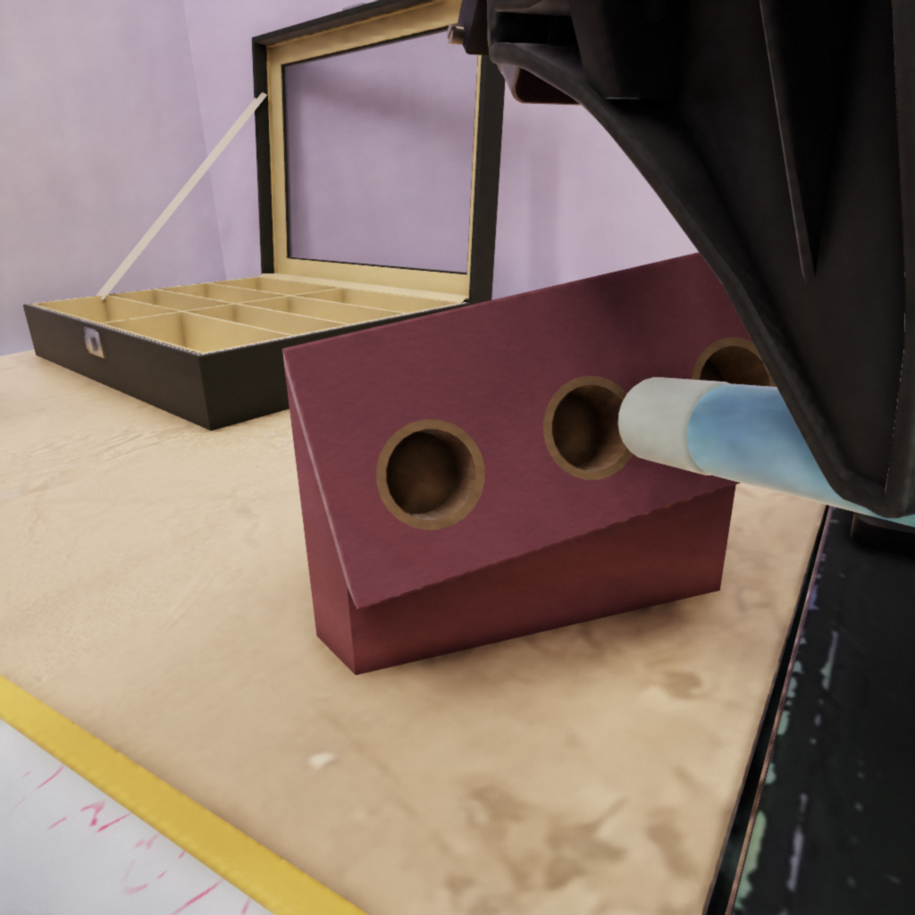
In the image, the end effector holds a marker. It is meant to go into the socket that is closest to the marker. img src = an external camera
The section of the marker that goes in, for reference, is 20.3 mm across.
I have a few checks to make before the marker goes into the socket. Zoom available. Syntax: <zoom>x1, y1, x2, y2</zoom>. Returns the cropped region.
<zoom>470, 270, 850, 650</zoom>
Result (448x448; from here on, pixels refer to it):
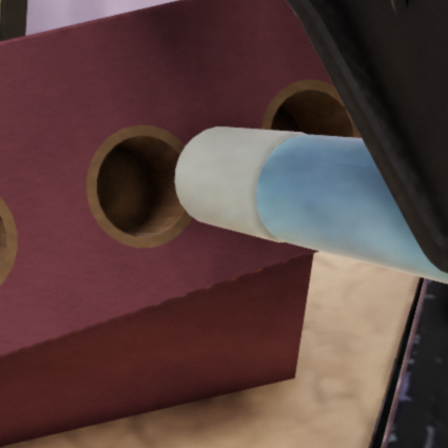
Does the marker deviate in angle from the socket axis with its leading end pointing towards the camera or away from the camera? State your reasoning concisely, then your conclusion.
If it were straight, the marker would be seen about 30° from end-on
It's seen about 37° from end-on
Its back end leans 37 - 30 = 7° away from the camera, so its leading end points towards the camera
Final answer: towards
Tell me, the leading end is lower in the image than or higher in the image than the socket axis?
higher
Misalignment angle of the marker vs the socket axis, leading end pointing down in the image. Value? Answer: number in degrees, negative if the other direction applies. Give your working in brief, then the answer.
Leading end at [211, 174]
30 mm back along its center line: [318, 192]
If it were straight, that would be at [301, 164]
The difference has a component of 29.3 px down in the image
At about 5.74 px/mm, that's 29.3 / 5.74 = 5.1 mm
Its back end leans asin(5.1 / 30) = 10° that way, so its leading end points up in the image
Final answer: -10
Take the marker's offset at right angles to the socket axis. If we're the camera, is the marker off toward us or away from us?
away from us
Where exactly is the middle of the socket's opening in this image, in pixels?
[144, 186]
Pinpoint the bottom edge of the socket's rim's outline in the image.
[149, 237]
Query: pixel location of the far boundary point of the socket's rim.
[190, 181]
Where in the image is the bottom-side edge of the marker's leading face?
[211, 221]
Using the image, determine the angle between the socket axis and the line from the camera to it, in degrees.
25 degrees
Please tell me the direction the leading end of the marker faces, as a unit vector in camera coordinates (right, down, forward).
[-0.36, -0.16, 0.92]
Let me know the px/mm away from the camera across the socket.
4.0
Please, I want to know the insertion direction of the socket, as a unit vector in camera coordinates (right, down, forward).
[-0.24, 0.00, 0.97]
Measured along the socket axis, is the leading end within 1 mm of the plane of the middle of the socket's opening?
no
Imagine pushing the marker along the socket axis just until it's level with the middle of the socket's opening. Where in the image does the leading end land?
[172, 179]
